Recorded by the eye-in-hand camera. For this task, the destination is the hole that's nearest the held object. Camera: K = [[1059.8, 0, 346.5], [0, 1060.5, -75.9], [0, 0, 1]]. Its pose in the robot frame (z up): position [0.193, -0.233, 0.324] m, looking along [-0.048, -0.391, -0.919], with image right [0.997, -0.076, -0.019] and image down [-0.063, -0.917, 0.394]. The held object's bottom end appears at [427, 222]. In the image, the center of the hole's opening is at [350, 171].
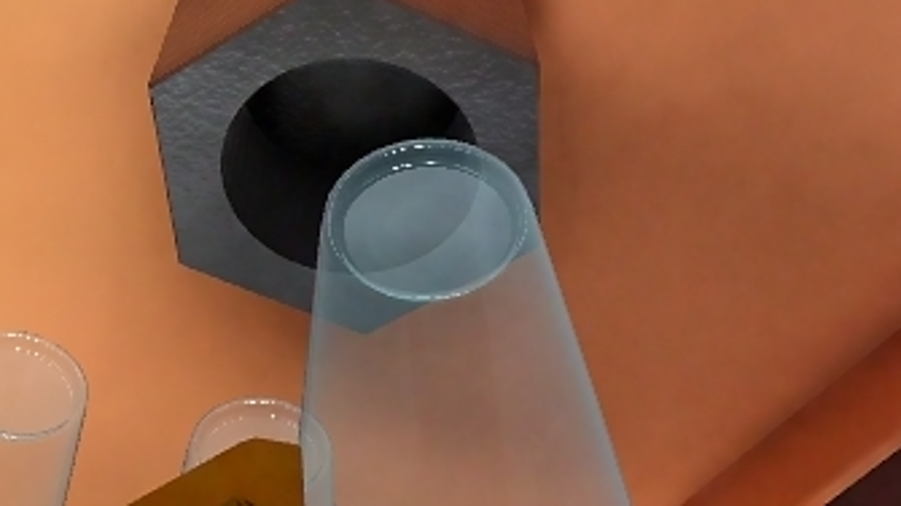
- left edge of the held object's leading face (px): [321, 226]
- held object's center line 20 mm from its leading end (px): [442, 369]
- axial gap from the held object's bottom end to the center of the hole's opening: 2.3 mm
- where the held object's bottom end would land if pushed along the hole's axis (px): [426, 209]

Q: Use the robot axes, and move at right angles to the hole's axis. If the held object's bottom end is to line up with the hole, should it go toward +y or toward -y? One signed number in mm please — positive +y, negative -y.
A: 5.9

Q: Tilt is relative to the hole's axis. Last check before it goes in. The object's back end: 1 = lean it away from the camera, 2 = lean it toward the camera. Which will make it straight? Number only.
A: 2

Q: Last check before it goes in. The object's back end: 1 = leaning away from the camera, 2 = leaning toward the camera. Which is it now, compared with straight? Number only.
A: 1

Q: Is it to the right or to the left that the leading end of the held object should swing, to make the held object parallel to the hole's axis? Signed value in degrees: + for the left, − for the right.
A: -1

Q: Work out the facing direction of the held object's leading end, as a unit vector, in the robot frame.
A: [-0.02, 0.05, -1.00]

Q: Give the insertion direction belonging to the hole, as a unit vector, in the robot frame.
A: [0.00, 0.00, -1.00]

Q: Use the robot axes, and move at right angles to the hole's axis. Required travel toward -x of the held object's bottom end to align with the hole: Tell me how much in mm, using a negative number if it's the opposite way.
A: 8.2

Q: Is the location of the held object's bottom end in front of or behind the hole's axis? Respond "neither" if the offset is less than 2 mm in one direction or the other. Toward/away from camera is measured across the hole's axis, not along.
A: behind

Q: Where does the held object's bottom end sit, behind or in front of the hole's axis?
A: behind

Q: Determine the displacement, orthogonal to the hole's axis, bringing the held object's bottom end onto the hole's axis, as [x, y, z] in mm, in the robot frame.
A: [-8.2, 5.9, 0.0]
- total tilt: 3 degrees
